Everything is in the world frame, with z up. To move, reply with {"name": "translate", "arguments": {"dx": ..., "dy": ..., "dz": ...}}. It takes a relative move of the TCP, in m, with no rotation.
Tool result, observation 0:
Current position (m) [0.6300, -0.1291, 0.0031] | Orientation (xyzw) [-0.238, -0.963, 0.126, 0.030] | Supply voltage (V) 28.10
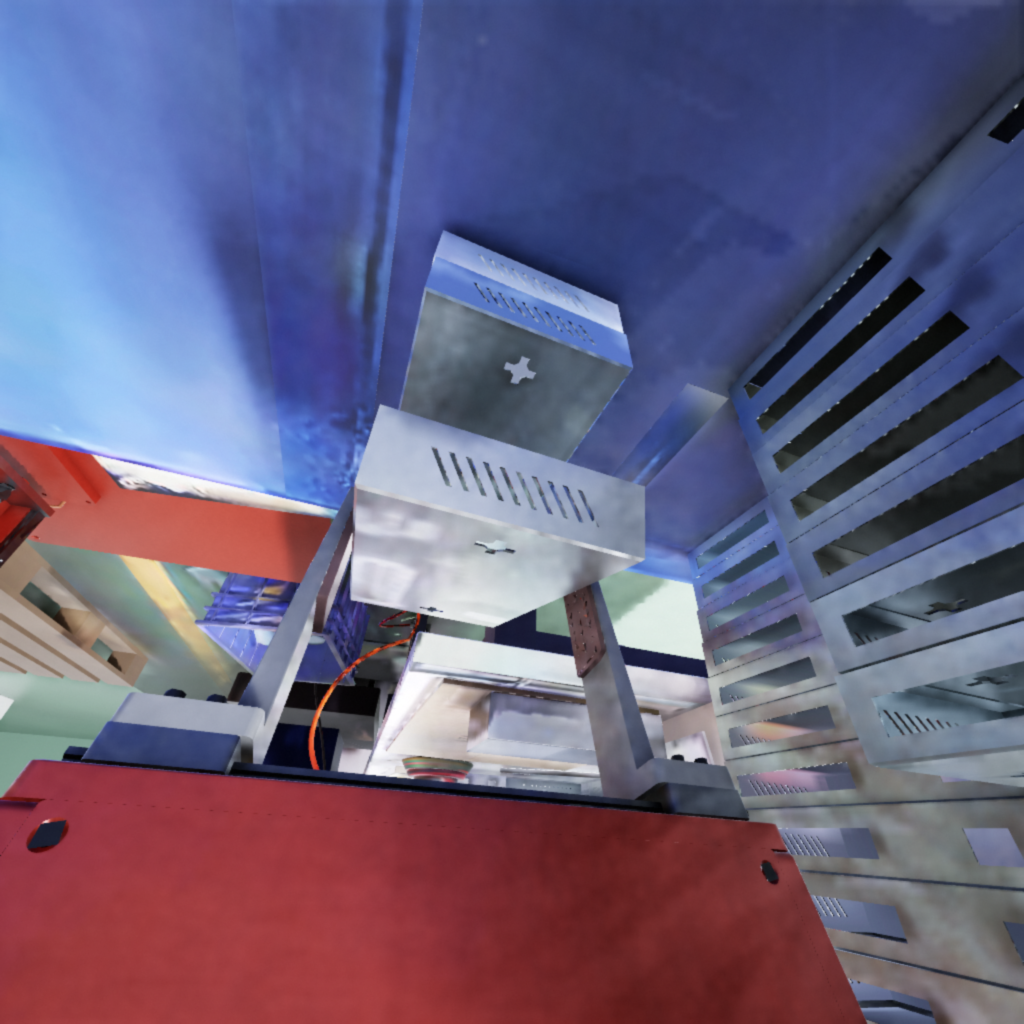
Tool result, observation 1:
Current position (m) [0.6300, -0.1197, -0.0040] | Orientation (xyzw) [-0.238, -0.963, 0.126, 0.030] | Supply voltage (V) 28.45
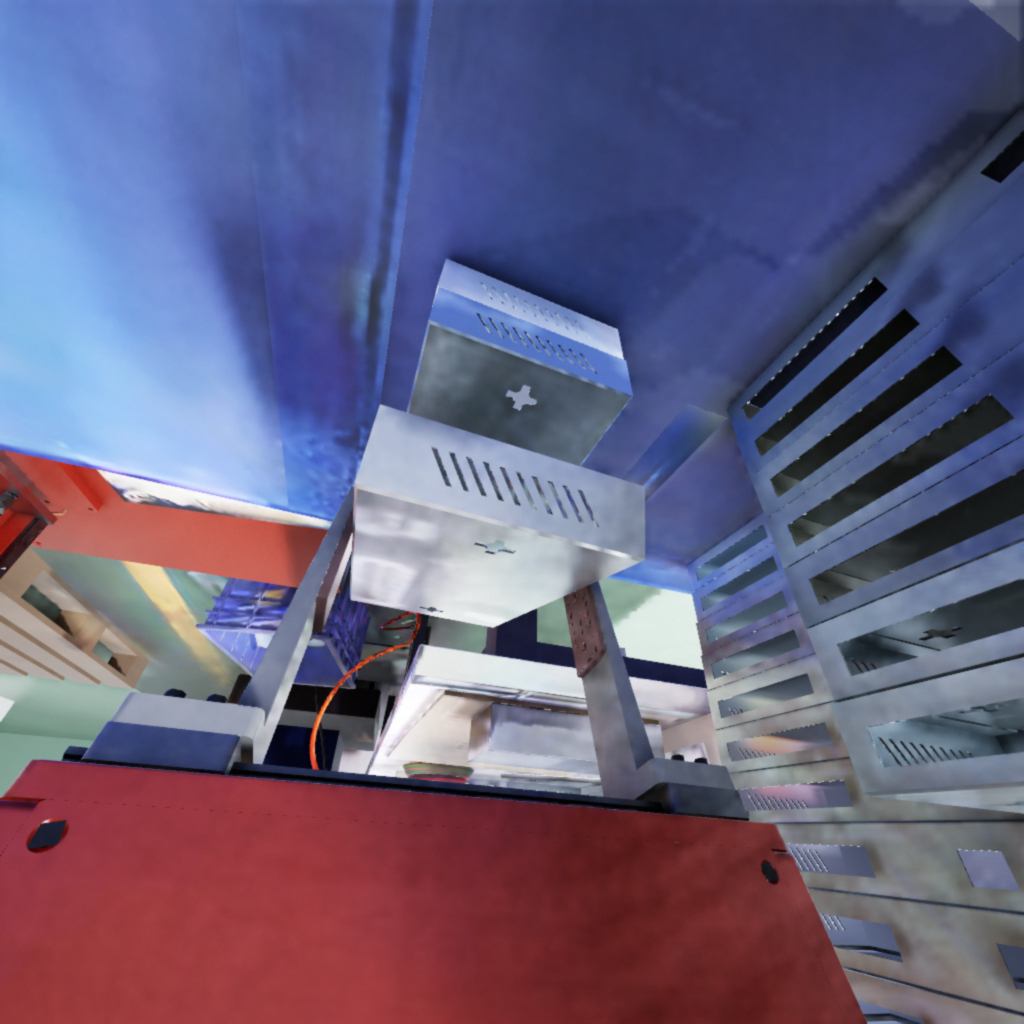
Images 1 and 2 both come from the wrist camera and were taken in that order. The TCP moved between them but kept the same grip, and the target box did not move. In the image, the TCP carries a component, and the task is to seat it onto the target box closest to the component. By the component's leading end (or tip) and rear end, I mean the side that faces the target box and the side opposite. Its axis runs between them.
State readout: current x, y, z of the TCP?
[0.6300, -0.1197, -0.0040]
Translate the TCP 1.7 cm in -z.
{"name": "translate", "arguments": {"dx": 0.0000, "dy": 0.0000, "dz": -0.0170}}
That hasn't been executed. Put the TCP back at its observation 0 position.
{"name": "translate", "arguments": {"dx": 0.0000, "dy": -0.0094, "dz": 0.0071}}
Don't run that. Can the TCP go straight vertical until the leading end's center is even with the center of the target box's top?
{"name": "translate", "arguments": {"dx": 0.0000, "dy": 0.0000, "dz": -0.0383}}
